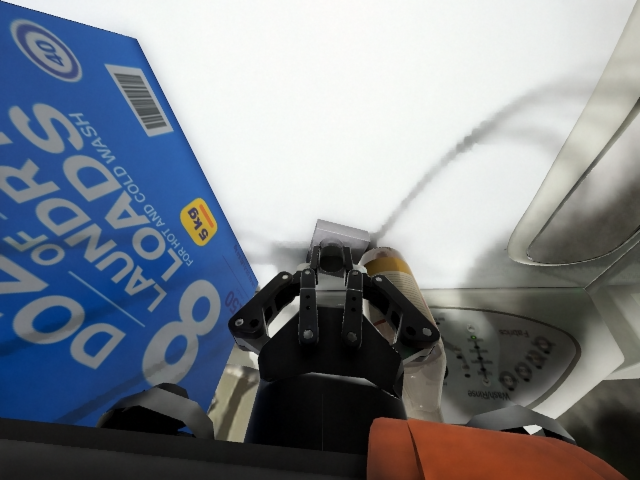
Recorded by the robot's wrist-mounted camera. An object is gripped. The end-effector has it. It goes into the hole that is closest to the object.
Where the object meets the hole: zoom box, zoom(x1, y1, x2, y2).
zoom(280, 200, 380, 300)
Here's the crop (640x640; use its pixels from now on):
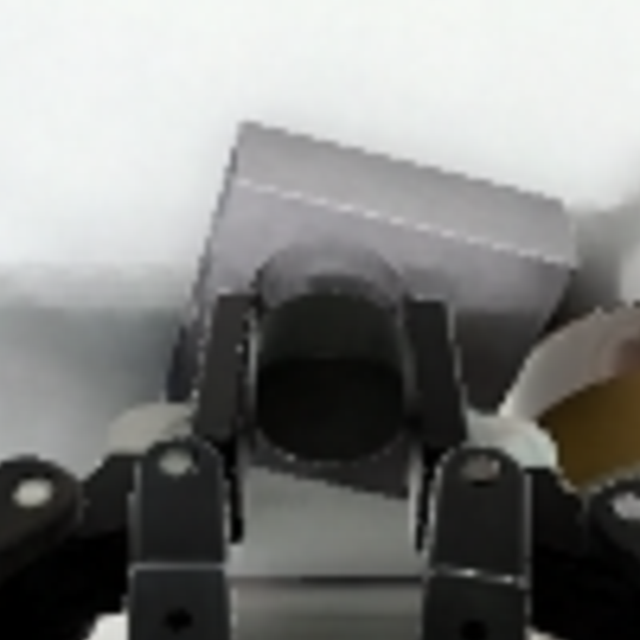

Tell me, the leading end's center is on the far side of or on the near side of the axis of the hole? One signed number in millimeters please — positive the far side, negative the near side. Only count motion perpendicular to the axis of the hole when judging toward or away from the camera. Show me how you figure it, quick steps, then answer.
Leading end at (329, 351), hole at (328, 302)
Gap along the axis ≈ 16.2 mm
Pushed straight in, it lands at (330, 293)
Its miss has a component of 8.9 px to the near side
Scale that way ≈ 4.09 px/mm
Offset = 8.9 / 4.09 = 2.2 mm
So: -2.2
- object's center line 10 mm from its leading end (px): (328, 392)
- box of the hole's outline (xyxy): [249, 239, 407, 360]
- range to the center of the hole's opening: 22.8 cm
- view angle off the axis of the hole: 40°
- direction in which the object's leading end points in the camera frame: [0.06, -0.64, 0.77]
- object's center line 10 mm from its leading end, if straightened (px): (328, 391)
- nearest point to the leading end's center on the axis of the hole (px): (327, 360)
